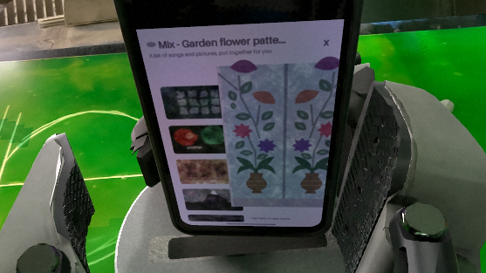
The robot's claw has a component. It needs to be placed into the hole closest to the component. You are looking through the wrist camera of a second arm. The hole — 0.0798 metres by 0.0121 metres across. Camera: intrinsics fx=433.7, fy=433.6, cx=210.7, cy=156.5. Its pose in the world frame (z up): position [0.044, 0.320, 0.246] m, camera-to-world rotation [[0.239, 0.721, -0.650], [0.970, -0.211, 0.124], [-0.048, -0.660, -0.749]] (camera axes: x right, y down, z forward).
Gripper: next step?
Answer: Tilt the component's back end 3.4° right and 5.1° towards the camera, pivoting on its leading end. Twist it 9.0° counterclockwise, as seen from its back end. Shift the component 1.6 mm left and 6.2 mm towards the camera. Then guide it straight in.

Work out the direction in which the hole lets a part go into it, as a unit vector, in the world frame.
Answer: [0.00, 0.00, -1.00]

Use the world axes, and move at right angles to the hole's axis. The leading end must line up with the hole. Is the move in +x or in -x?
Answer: +x

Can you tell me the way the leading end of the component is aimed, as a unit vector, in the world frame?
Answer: [0.10, 0.03, -0.99]

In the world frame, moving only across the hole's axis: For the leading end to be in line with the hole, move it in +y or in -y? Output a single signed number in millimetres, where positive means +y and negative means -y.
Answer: -3.6

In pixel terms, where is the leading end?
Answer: [250, 229]

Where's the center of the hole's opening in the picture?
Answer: [246, 242]

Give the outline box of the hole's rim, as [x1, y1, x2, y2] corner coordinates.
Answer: [167, 225, 328, 259]

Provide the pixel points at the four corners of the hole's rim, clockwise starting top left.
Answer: [167, 238], [322, 225], [328, 246], [167, 259]

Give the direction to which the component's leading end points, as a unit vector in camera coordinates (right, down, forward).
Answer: [0.10, 0.72, 0.68]

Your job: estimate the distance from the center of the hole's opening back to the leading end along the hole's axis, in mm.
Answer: 1.9

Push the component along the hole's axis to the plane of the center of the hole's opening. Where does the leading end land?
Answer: [250, 231]

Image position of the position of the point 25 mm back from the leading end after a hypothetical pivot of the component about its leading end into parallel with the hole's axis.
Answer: [251, 201]
